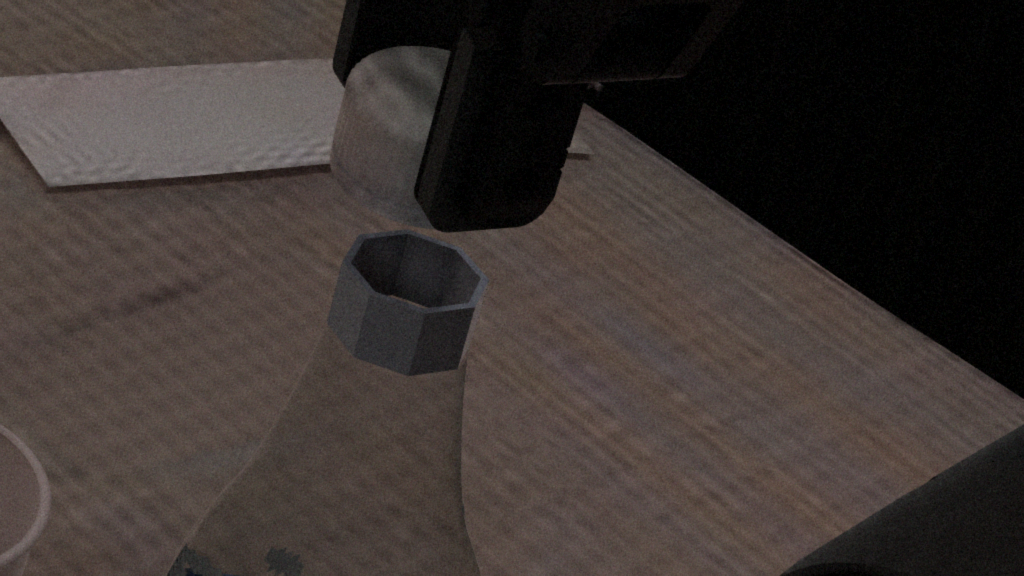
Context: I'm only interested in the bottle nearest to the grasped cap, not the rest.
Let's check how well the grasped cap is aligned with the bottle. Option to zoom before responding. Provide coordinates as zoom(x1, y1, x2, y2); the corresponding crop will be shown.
zoom(260, 10, 640, 390)
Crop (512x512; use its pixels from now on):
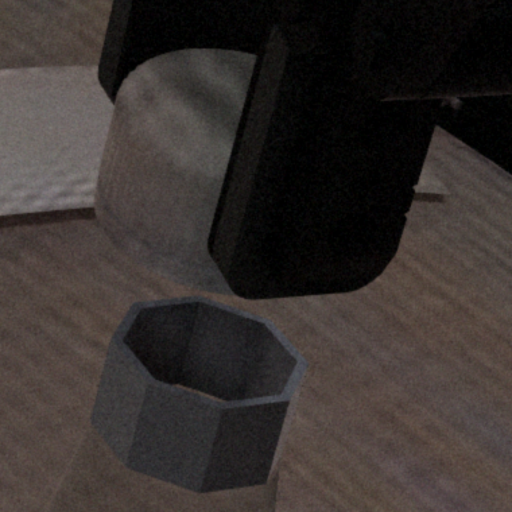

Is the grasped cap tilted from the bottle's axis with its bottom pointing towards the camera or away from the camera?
away

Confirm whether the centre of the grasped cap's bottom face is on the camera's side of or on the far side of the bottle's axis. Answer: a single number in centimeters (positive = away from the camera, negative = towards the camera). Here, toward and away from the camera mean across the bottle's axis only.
0.34
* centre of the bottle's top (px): (210, 351)
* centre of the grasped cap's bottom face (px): (213, 221)
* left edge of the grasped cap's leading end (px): (95, 189)
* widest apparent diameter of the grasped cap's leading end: 246 px
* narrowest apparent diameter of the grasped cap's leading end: 137 px
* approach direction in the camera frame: [-0.24, 0.82, 0.53]
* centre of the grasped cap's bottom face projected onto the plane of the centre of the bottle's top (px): (185, 330)
